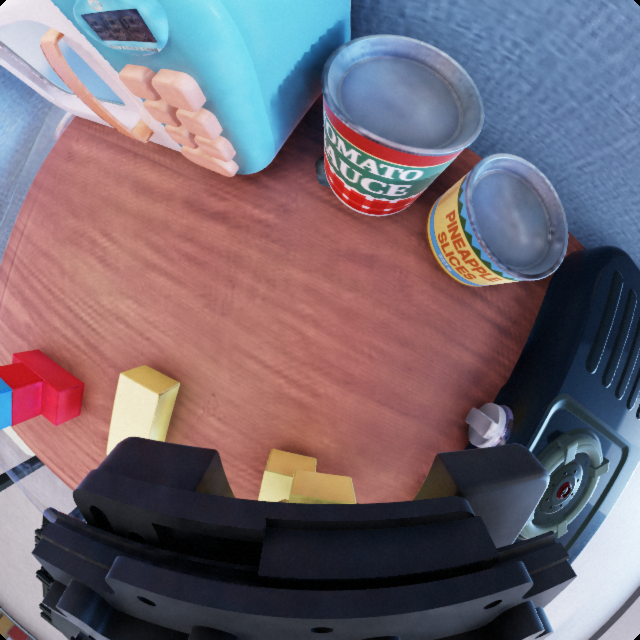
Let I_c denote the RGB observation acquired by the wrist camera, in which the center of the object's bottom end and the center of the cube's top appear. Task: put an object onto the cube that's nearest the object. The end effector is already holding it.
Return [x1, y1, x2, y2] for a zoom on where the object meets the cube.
[230, 370, 460, 600]
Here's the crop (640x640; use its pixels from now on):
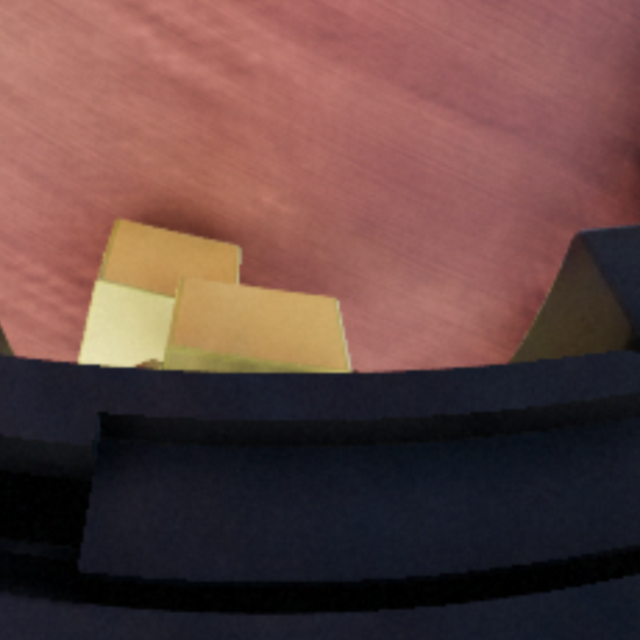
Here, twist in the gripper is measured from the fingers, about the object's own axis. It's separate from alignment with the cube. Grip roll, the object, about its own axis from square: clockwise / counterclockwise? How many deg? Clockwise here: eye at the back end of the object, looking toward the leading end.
8° clockwise
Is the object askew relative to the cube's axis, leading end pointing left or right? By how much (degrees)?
1° right
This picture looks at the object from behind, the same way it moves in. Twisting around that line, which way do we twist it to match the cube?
Clockwise.
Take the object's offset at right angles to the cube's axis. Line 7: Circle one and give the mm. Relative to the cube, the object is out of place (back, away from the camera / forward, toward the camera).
Forward, toward the camera, 6.8 mm
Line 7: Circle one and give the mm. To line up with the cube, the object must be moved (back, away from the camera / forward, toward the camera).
Back, away from the camera, 6.8 mm
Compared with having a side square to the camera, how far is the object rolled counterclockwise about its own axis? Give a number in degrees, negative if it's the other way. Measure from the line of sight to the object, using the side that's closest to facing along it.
-9
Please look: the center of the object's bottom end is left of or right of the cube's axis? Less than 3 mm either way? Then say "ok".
right
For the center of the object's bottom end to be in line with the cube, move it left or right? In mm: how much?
18.1 mm left
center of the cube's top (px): [153, 353]
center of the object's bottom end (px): [245, 349]
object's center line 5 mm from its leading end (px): [245, 361]
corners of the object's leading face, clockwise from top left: [178, 272], [338, 296], [309, 417], [157, 395]
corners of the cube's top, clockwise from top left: [94, 278], [240, 311], [207, 420], [71, 390]
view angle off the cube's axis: 36°
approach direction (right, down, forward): [-0.01, -0.04, 1.00]
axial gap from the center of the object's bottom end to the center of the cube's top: 5.3 mm
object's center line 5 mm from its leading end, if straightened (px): [245, 363]
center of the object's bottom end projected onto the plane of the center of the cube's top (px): [245, 334]
